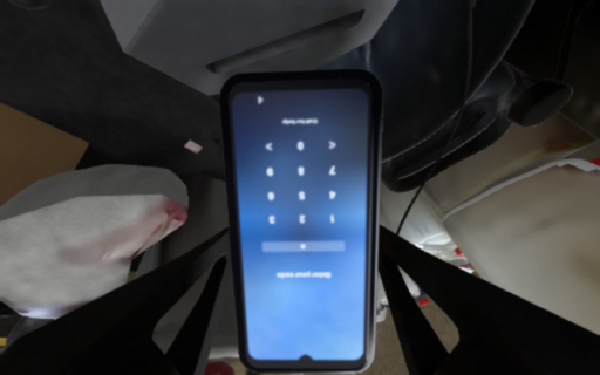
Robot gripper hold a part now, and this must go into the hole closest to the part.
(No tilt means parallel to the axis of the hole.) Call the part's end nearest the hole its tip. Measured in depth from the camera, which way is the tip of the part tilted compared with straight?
Away from the camera
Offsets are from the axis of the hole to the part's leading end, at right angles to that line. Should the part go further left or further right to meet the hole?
left
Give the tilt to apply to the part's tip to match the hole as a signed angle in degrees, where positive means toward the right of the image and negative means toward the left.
-15°
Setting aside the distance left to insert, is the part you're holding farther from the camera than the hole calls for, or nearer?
Nearer
